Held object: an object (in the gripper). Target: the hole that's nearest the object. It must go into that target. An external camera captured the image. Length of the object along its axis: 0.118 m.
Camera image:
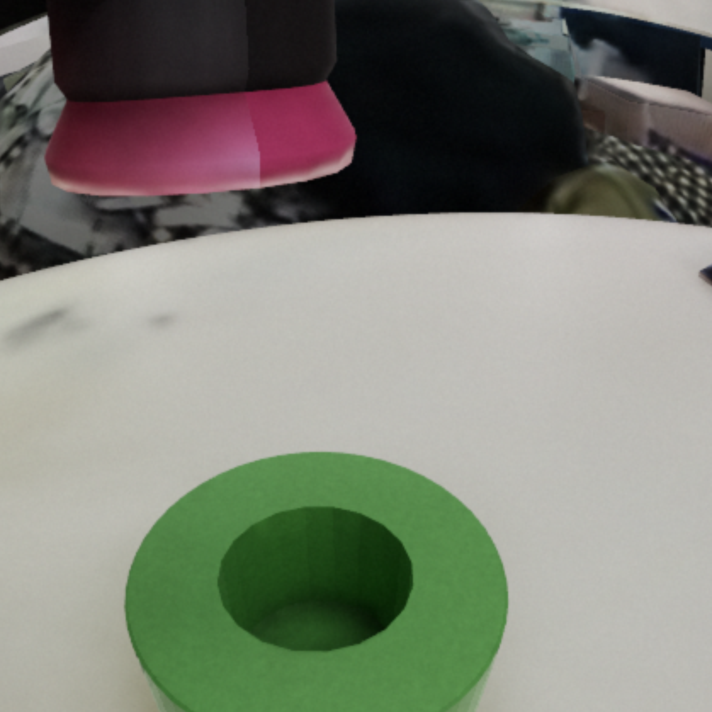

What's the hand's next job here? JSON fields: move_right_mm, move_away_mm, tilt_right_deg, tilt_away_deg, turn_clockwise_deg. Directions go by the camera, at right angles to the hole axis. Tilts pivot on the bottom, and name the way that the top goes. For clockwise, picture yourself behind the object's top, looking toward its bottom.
{"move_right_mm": 10.2, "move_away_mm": 1.9, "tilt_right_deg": -5, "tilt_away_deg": -1, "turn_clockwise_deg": 0}
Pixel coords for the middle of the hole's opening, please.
[315, 572]
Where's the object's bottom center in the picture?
[201, 157]
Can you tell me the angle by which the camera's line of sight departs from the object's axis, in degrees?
78°
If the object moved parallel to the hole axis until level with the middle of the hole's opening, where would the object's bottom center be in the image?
[269, 582]
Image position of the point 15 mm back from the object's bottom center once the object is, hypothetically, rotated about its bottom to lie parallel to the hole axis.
[179, 55]
